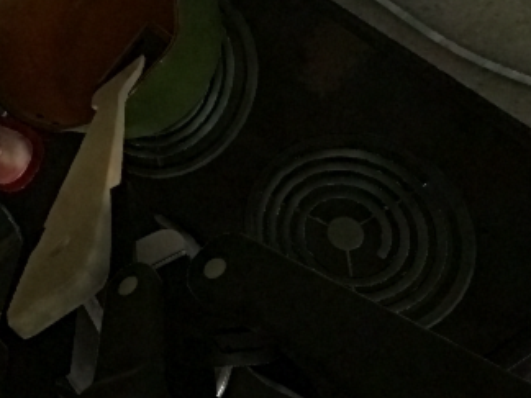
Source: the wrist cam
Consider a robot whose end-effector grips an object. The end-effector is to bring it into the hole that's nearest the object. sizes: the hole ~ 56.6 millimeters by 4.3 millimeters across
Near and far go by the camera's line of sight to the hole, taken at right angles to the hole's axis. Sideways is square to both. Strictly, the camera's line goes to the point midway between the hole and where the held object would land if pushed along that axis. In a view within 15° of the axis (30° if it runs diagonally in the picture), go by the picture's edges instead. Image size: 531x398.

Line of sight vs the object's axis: 10°
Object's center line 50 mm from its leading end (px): (117, 83)

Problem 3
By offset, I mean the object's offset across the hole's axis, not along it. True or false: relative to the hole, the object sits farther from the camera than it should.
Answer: True

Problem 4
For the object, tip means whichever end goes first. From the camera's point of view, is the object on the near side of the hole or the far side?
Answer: The far side.
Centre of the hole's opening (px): (125, 62)

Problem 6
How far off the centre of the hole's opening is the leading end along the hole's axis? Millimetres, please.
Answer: Unclear at this size: about 11 to 51 mm. A closer look would settle it.
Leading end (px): (120, 73)

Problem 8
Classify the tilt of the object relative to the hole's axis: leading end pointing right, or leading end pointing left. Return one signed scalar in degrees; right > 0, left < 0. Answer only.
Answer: -1
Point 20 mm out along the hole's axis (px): (122, 68)

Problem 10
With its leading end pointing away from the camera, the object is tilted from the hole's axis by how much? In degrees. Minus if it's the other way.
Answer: 10

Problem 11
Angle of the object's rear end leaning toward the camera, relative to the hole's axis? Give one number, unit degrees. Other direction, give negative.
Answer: 10

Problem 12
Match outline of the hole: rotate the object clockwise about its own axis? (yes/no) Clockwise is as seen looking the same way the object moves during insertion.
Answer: No

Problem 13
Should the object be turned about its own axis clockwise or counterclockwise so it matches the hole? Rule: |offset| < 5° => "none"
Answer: Counterclockwise
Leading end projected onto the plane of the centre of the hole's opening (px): (123, 66)
